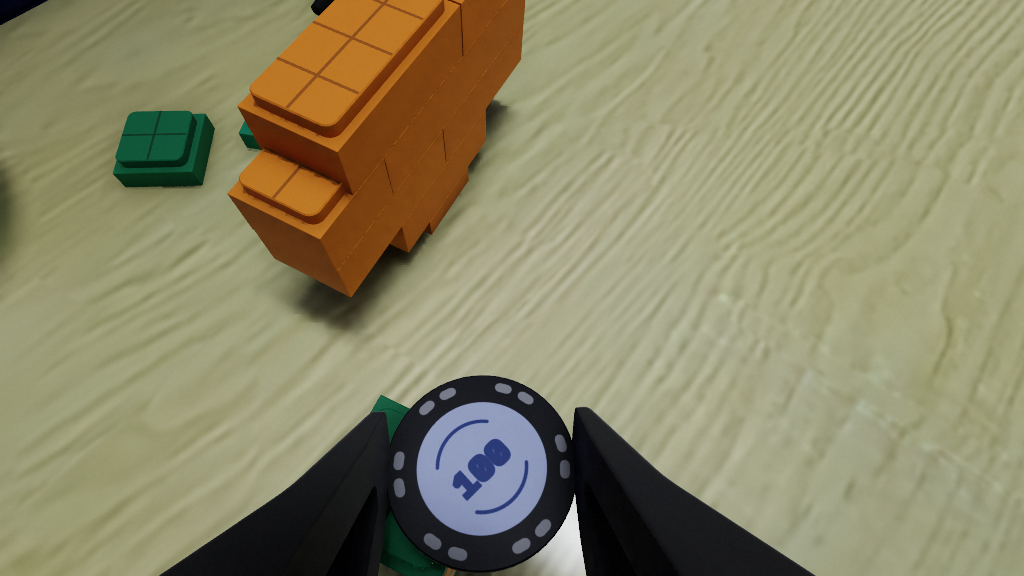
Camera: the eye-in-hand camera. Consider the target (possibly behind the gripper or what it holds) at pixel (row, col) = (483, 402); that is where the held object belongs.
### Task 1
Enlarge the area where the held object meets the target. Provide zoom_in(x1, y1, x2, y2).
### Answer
zoom_in(210, 96, 690, 576)
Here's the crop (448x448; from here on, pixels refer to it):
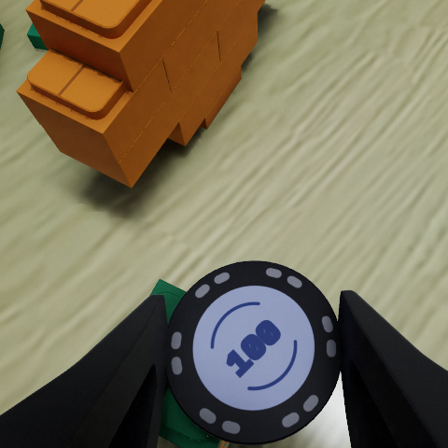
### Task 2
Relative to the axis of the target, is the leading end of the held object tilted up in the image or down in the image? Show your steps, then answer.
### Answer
Leading end at (253, 347)
10 mm back along its center line: (253, 336)
If it were straight, that would be at (253, 340)
The difference has a component of 3.9 px up in the image
At about 4.9 px/mm, that's 3.9 / 4.9 = 0.8 mm
Its tail end leans asin(0.8 / 10) = 5° that way, so its leading end points down in the image
Final answer: down
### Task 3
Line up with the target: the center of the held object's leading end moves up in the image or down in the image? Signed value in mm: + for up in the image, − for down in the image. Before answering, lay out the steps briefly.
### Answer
Leading end at (253, 347), target at (179, 361)
Gap along the axis ≈ 4.5 mm
Pushed straight on, it lands at (253, 350)
Its miss has a component of 11.7 px up in the image
Scale that way ≈ 4.48 px/mm
Offset = 11.7 / 4.48 = 2.6 mm
Final answer: -2.6
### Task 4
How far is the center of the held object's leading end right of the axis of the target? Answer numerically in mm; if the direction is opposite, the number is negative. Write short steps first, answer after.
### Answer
Leading end at (253, 347), target at (179, 361)
Gap along the axis ≈ 4.5 mm
Pushed straight on, it lands at (253, 350)
Its miss has a component of 73.6 px right
Scale that way ≈ 4.28 px/mm
Offset = 73.6 / 4.28 = 17.2 mm
Final answer: 17.2
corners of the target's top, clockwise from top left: (159, 286), (256, 333), (202, 447), (98, 391)
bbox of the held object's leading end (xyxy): [165, 264, 340, 445]
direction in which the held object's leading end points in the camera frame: [-0.04, 0.50, 0.86]
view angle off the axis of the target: 10°
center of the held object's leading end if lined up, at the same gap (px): (177, 359)
